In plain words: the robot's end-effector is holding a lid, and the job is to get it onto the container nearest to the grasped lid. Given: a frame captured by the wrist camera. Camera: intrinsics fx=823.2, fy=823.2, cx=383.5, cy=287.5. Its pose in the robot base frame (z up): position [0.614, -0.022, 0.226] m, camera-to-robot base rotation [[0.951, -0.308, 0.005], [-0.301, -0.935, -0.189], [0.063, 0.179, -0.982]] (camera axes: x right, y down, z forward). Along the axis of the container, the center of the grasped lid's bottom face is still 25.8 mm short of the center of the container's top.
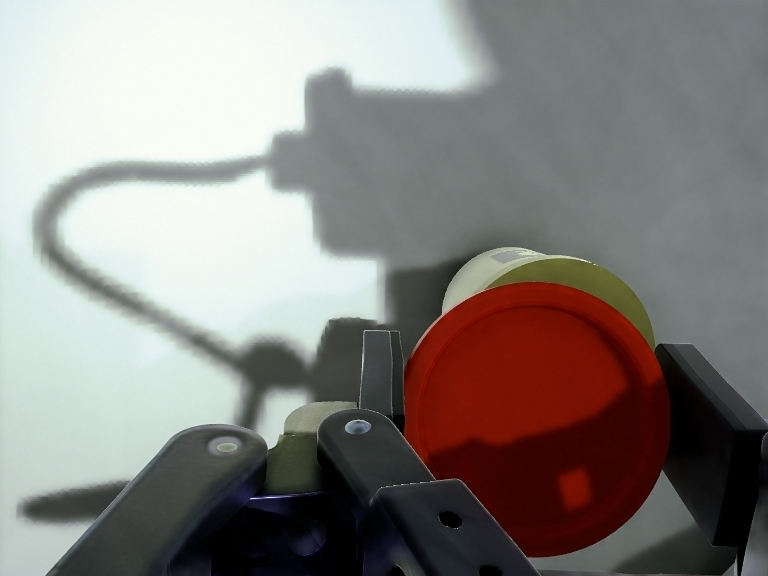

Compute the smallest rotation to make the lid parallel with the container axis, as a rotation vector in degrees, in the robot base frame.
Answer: [12, -2, 0]
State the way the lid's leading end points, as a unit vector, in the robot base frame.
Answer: [-0.03, -0.22, -0.98]
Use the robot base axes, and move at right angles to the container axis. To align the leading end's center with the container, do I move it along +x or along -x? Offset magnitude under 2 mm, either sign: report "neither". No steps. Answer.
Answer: +x
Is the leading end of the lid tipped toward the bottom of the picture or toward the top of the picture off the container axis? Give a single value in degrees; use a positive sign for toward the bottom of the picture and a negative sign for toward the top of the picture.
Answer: +12
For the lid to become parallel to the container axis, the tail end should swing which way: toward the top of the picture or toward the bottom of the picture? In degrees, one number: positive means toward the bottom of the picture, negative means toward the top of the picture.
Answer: +12
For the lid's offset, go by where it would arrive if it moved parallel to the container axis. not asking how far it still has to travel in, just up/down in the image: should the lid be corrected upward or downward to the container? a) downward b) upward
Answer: b
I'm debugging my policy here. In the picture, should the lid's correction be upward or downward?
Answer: Upward
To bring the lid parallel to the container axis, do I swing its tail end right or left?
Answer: Right
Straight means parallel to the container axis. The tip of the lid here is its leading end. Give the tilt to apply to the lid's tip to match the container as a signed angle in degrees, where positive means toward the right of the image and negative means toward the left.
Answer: -2°
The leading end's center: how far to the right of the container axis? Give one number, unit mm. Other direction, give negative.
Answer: -12.1
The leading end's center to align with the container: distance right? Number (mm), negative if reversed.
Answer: +12.1
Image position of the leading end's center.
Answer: (527, 414)
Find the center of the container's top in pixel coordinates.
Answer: (554, 359)
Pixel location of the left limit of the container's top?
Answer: (452, 361)
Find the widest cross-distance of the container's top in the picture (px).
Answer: 207
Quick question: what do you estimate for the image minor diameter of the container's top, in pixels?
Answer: 192
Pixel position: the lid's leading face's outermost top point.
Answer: (526, 282)
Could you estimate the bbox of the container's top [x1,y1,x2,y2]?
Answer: [452, 257, 655, 457]
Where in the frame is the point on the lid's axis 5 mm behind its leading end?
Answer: (533, 417)
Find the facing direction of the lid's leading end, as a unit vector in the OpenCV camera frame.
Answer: [-0.03, 0.04, 1.00]
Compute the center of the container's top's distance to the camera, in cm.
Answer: 18.8 cm
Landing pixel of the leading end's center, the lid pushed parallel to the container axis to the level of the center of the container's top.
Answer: (500, 376)
